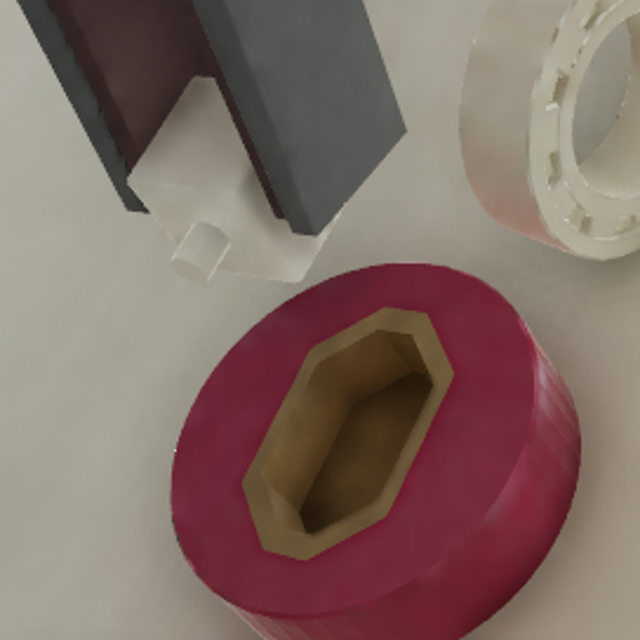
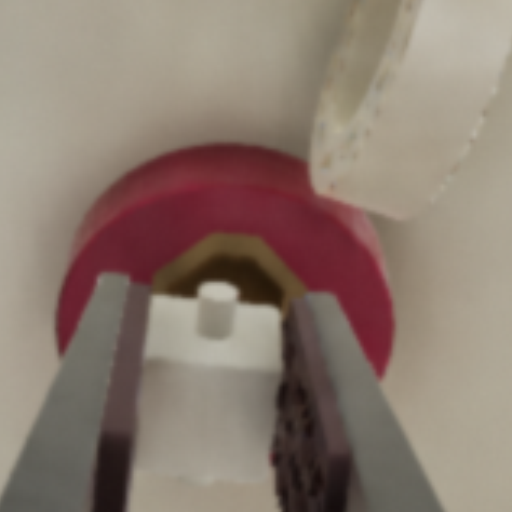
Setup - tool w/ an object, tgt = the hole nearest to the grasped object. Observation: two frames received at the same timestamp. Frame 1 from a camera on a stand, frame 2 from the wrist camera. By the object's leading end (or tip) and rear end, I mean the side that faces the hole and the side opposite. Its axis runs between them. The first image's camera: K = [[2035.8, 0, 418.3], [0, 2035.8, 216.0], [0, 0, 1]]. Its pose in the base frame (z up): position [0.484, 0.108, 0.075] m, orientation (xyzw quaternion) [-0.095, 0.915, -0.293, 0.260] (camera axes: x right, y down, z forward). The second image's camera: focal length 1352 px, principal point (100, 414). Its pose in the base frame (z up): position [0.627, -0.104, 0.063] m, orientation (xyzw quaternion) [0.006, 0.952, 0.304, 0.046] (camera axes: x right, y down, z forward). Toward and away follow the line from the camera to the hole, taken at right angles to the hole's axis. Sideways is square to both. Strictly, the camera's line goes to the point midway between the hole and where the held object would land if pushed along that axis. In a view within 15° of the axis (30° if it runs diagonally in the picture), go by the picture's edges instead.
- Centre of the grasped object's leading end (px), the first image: (278, 223)
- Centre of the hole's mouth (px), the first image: (347, 429)
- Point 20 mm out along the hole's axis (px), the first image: (272, 343)
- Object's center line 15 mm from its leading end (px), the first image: (220, 143)
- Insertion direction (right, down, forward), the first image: [0.42, 0.59, 0.69]
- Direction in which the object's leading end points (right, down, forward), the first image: [0.40, 0.62, 0.67]
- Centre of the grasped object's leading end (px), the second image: (207, 354)
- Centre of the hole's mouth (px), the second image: (222, 338)
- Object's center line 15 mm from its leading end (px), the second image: (205, 414)
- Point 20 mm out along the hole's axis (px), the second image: (221, 413)
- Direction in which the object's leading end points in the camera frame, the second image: [0.09, -0.54, 0.84]
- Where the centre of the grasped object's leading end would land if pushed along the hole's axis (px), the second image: (211, 261)
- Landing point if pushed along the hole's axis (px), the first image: (370, 338)
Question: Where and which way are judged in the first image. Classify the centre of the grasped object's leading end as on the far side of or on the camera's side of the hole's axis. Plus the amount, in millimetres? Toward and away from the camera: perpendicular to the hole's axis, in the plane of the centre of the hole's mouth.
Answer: Far side, 10 mm
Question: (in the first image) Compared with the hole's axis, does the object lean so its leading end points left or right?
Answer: Left
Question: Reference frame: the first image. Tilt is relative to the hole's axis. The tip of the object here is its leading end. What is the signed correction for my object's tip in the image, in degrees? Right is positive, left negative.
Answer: 2°
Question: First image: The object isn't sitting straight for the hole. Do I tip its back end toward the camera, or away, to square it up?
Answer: Toward
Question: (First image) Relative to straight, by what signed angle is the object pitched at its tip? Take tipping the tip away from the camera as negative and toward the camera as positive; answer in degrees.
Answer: +2°
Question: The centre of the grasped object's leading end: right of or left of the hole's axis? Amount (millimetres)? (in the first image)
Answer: Right, 10 mm
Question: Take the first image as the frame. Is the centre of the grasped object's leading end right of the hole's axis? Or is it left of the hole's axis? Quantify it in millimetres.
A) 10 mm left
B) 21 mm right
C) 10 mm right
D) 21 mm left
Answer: C
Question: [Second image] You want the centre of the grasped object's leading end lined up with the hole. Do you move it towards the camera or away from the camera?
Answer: Away
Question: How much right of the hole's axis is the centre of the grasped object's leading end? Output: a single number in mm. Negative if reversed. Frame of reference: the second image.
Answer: -2
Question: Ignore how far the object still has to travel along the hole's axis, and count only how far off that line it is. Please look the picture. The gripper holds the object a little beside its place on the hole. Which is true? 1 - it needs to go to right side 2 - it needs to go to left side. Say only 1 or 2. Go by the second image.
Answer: 1
